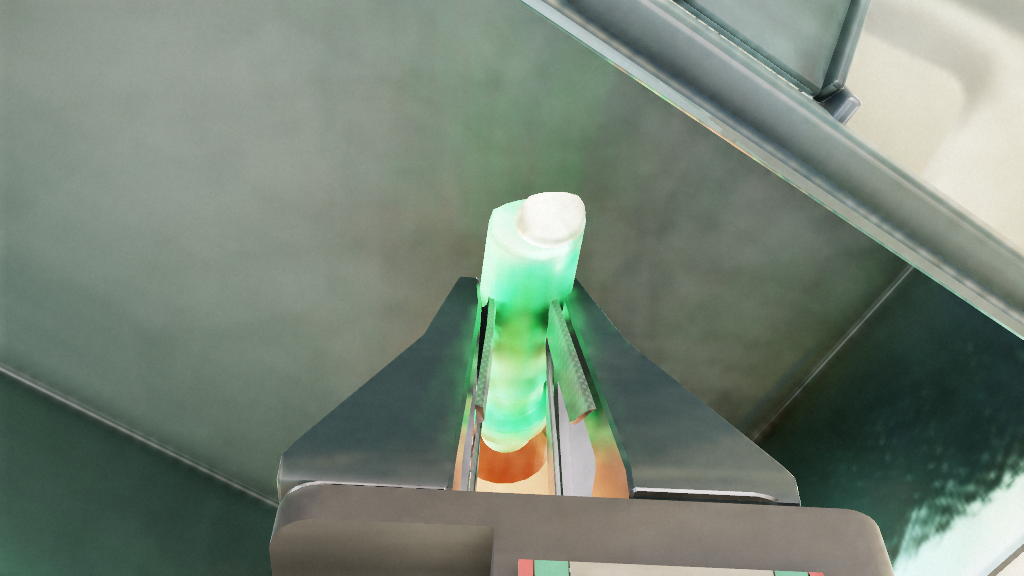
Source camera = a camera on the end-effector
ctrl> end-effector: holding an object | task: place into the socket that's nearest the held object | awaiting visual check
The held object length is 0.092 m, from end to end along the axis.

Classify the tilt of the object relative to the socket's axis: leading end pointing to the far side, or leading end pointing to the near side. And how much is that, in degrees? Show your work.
Leading end at (506, 430)
50 mm back along its center line: (521, 333)
If it were straight, that would be at (523, 276)
The difference has a component of 49.9 px to the near side
At about 3.61 px/mm, that's 49.9 / 3.61 = 13.8 mm
Its tail end leans asin(13.8 / 50) = 16° that way, so its leading end points to the far side
So: 16° to the far side
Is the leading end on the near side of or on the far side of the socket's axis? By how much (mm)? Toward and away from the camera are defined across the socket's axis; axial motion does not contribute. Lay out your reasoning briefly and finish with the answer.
Leading end at (506, 430), socket at (505, 449)
Gap along the axis ≈ 1.5 mm
Pushed straight in, it lands at (506, 434)
Its miss has a component of 15.2 px to the far side
Scale that way ≈ 3.44 px/mm
Offset = 15.2 / 3.44 = 4.4 mm
So: 4.4 mm to the far side
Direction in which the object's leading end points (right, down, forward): [-0.06, 0.49, 0.87]
